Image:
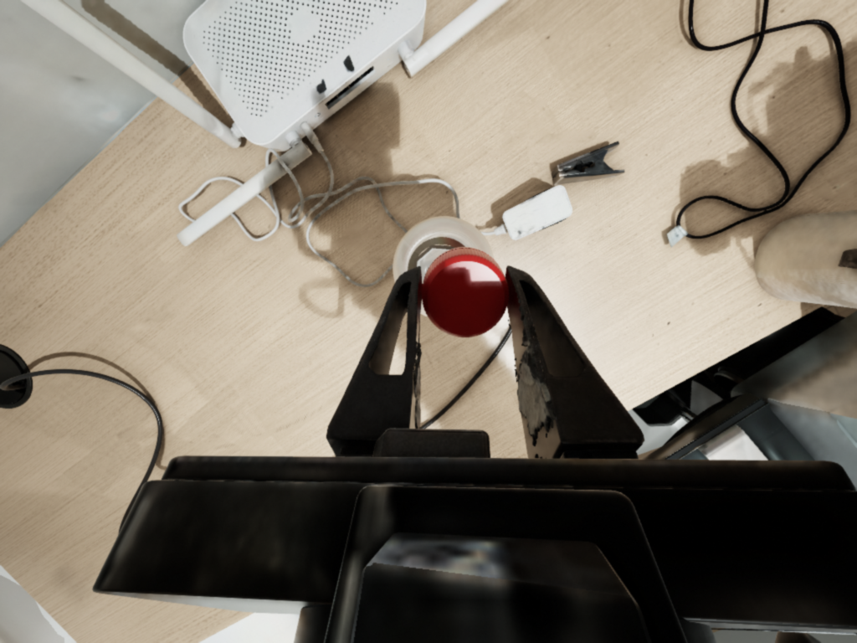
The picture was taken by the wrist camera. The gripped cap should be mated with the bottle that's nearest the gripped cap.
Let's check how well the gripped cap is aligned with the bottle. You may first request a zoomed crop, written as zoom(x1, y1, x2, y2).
zoom(380, 230, 550, 400)
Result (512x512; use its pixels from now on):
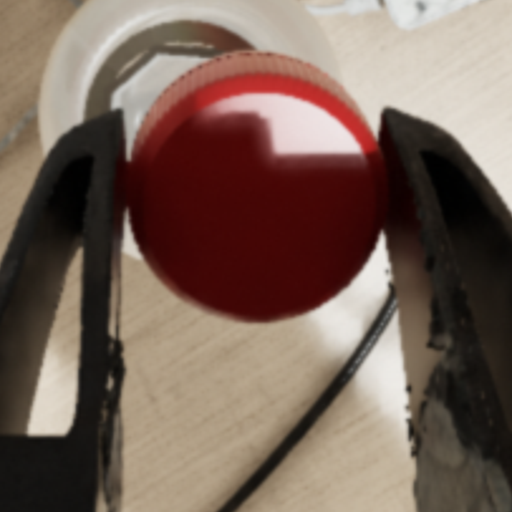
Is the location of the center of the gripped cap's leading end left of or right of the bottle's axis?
Right
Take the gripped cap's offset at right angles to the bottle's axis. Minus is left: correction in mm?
-10 mm
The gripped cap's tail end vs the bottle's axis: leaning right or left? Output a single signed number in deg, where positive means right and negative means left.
1
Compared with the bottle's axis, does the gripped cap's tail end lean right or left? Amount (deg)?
Right, 1 deg
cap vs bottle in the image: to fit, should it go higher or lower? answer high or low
high
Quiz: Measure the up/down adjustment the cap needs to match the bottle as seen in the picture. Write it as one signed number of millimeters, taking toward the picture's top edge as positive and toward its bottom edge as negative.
+4 mm
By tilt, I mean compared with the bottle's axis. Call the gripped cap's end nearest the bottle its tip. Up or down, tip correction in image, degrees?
Down 9°
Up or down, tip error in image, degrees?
Up 9°
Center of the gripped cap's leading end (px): (251, 171)
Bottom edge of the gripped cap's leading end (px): (247, 283)
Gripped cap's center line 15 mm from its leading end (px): (257, 204)
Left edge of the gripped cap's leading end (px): (131, 171)
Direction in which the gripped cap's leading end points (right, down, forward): [0.05, -0.35, 0.94]
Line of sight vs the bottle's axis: 3 deg
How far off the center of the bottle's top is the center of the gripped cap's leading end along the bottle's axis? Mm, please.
Can't tell exactly from nearly end-on: about 12 to 28 mm. A side view would help.
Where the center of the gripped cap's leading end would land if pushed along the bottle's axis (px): (246, 160)
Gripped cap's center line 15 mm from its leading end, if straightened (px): (255, 183)
